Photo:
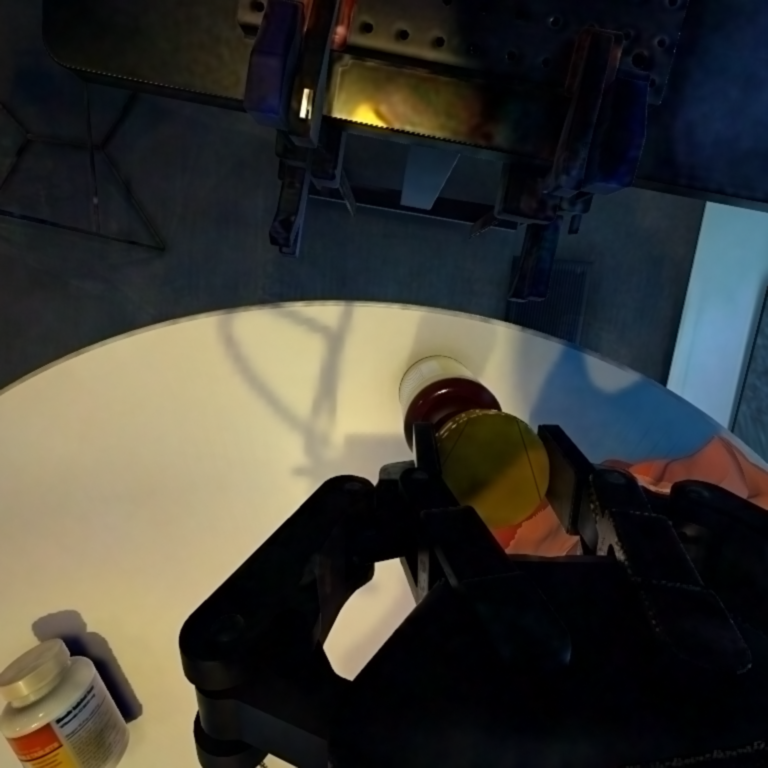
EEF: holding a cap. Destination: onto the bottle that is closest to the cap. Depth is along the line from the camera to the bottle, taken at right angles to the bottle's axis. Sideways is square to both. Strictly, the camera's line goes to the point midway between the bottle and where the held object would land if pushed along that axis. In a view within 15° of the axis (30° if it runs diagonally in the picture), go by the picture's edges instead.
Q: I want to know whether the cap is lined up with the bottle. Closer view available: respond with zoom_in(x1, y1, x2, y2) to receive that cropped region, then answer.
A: zoom_in(370, 320, 580, 530)
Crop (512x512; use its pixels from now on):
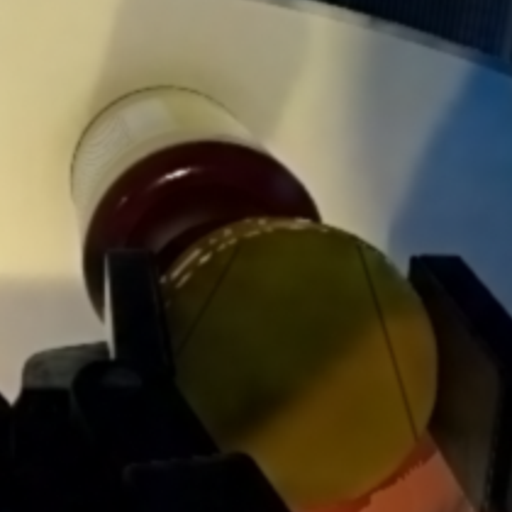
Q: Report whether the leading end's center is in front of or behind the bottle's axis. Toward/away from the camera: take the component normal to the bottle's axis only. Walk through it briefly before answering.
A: Leading end at (273,347), bottle at (228,307)
Gap along the axis ≈ 29.2 mm
Pushed straight on, it lands at (238,284)
Its miss has a component of 15.9 px toward the viewer
Scale that way ≈ 5.3 px/mm
Offset = 15.9 / 5.3 = 3.0 mm
Answer: In front
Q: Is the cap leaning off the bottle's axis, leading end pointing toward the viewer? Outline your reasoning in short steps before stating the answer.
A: If it were straight, the cap would be seen about 25° from end-on
It's seen about 17° from end-on
Its tail end leans 25 - 17 = 8° toward the viewer, so its leading end points away from the viewer
Answer: No
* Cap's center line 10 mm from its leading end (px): (288,362)
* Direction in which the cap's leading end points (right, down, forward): [0.01, -0.04, 1.00]
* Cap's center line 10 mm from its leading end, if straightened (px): (288,373)
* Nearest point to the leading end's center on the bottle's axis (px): (261,373)
